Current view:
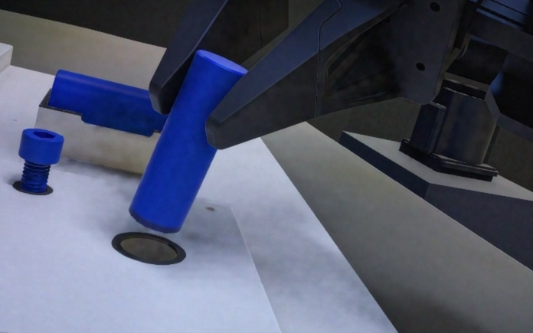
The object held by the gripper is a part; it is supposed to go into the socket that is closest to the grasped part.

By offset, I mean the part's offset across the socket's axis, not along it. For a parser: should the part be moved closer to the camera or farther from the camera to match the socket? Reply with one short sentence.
It should be moved farther from the camera.

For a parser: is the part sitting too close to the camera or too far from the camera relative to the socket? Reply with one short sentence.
It is too close to the camera.

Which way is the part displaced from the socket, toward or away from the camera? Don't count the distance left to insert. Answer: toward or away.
toward

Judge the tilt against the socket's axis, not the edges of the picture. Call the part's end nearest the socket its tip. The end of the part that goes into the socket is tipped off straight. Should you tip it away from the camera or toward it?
toward

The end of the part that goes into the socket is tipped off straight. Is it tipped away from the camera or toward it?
away

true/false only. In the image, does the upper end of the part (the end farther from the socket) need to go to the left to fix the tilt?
true

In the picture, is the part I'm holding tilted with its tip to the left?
Yes
